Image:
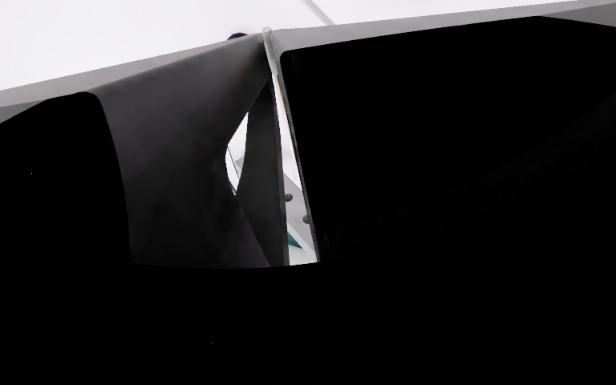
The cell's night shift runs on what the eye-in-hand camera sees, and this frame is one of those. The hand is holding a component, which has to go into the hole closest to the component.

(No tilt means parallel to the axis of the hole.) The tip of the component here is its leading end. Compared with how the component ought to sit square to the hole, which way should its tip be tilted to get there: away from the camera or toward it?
Toward it
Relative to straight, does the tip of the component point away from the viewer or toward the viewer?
away
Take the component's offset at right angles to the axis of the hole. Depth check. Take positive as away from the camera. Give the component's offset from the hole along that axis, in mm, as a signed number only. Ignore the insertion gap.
-2.7
